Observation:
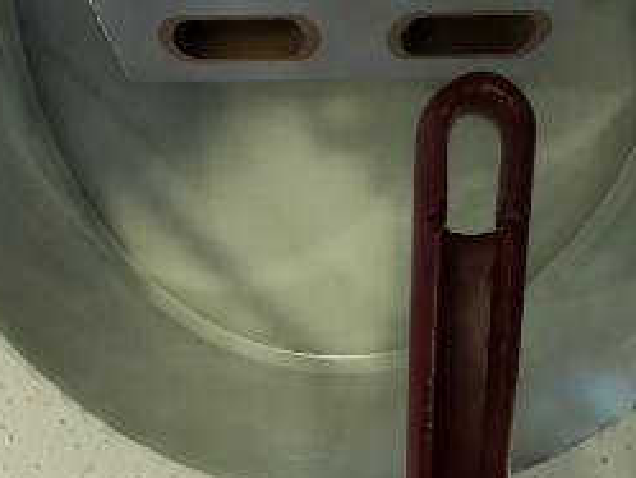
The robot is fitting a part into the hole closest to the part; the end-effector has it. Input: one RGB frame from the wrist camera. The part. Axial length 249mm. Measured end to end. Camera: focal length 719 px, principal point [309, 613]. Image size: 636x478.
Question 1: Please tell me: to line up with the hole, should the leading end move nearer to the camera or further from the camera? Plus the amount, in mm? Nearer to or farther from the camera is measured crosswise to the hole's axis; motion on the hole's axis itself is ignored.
further, 4 mm

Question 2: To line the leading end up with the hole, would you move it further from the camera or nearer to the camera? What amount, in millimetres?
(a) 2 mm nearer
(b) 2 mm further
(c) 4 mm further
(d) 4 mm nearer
c

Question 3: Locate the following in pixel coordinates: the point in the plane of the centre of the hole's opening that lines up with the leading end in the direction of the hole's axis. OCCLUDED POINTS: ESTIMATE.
[480, 19]

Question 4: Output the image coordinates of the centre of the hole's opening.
[467, 36]

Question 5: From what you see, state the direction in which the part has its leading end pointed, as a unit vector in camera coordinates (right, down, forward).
[0.01, -0.97, -0.23]

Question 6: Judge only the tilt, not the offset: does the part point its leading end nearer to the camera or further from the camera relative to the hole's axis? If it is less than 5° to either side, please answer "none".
none

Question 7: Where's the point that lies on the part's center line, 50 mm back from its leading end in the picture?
[460, 389]

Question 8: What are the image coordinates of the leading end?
[478, 74]

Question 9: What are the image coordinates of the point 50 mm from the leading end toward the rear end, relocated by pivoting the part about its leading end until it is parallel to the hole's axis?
[467, 389]
